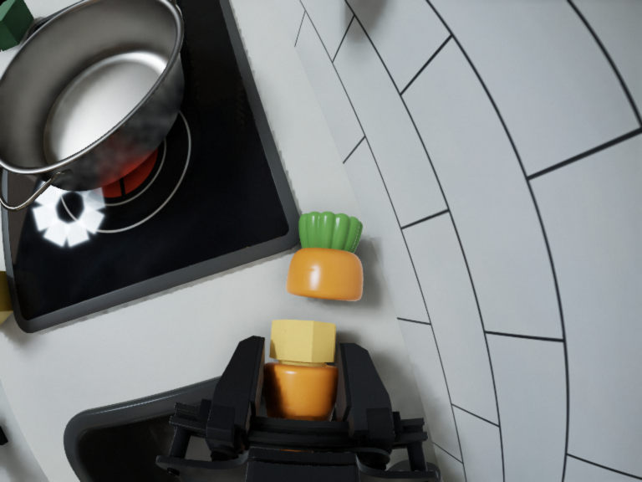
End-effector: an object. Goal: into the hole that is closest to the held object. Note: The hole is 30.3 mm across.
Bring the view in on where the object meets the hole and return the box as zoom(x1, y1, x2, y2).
zoom(230, 270, 400, 440)
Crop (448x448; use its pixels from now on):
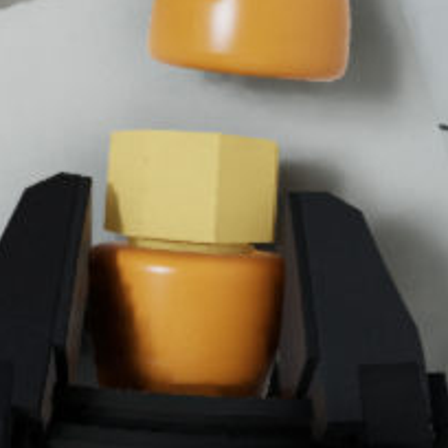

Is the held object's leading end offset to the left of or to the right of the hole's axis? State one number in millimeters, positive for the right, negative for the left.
-7.5

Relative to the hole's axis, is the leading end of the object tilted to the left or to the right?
left

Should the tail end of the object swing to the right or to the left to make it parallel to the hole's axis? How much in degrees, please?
left, 2 deg

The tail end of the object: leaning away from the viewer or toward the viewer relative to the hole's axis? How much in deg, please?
toward, 12 deg

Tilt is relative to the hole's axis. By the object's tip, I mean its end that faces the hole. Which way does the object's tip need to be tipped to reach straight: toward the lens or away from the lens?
Toward the lens, by 12°.

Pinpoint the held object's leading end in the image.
[197, 140]

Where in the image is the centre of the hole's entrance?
[245, 72]

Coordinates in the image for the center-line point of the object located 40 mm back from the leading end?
[183, 357]

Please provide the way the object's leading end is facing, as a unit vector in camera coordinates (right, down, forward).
[0.05, -0.93, 0.36]

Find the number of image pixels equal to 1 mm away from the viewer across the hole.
0.2

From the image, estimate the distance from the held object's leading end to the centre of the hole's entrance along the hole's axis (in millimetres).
13.2 mm

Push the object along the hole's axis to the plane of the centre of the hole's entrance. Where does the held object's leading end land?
[204, 68]

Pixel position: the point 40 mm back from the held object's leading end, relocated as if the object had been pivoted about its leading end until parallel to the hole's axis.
[177, 344]
